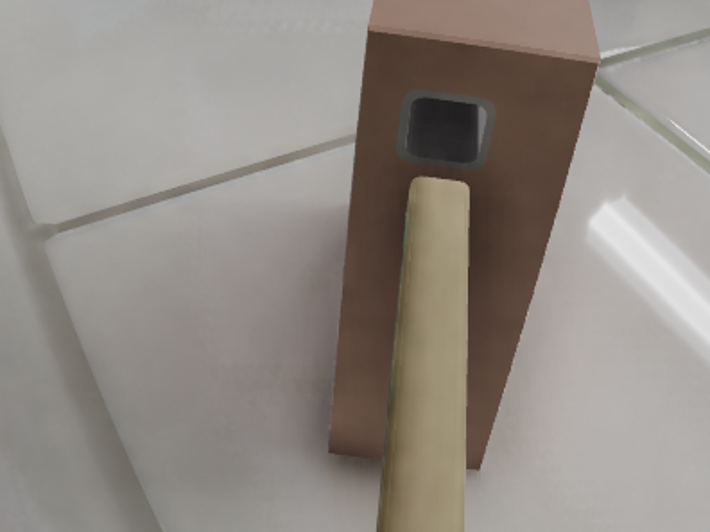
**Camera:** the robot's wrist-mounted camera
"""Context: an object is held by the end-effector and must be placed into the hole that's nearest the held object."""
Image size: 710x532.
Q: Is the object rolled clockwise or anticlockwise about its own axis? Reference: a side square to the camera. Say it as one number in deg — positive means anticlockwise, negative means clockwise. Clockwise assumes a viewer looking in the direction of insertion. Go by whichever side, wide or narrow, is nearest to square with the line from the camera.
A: -6
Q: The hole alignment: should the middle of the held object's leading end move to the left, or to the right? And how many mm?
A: 0 mm
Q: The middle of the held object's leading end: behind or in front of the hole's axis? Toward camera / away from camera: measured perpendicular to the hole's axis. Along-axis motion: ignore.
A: in front
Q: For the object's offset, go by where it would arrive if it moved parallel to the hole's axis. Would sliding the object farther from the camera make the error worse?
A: No
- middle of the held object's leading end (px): (437, 200)
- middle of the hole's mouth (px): (445, 131)
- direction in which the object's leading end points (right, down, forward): [0.02, -0.61, 0.79]
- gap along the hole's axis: 12 mm
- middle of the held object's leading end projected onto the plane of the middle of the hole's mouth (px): (443, 99)
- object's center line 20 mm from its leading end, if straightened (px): (421, 454)
